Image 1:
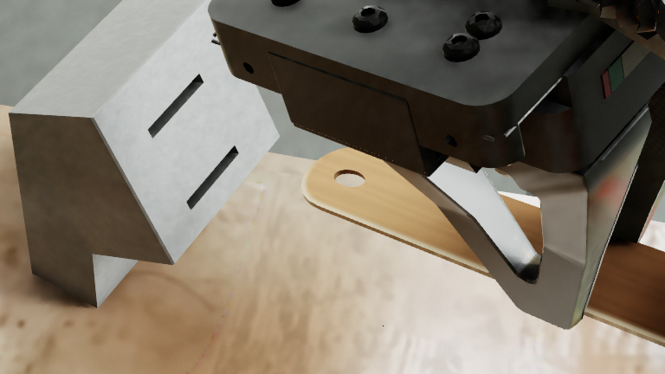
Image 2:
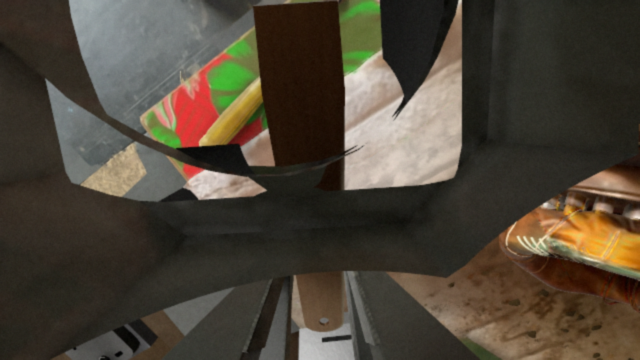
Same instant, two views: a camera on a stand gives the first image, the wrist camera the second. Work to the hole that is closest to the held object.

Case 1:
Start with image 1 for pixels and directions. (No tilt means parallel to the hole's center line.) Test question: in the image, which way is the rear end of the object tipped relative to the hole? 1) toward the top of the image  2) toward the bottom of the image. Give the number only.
2
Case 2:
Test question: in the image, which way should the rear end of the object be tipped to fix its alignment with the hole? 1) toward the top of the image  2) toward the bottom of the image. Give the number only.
1
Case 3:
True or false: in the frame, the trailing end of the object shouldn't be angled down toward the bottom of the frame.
True
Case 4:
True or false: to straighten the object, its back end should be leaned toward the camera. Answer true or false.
false
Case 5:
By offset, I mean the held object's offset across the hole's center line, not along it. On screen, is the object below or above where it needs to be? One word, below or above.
above
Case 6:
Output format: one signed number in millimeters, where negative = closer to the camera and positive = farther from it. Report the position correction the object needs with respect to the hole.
2
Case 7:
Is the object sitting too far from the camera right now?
No
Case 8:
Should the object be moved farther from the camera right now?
Yes
